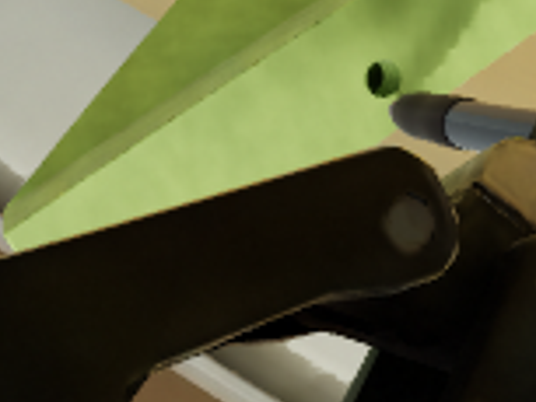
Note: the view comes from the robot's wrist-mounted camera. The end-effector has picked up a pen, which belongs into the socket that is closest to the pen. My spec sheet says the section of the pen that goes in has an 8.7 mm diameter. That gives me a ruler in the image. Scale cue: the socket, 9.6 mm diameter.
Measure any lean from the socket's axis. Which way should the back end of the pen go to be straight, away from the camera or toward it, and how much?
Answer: Away from the camera, 6 degrees.
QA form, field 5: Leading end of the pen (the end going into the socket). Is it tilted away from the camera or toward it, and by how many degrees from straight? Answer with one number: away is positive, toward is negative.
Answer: 6°
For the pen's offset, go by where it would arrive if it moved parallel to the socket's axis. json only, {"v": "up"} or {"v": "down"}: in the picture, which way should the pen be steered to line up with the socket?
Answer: {"v": "up"}
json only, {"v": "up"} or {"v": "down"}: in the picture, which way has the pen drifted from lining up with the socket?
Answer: {"v": "down"}
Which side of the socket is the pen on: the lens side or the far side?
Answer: the far side
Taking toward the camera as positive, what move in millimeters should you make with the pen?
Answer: 3.8 mm
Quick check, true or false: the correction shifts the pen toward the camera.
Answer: True
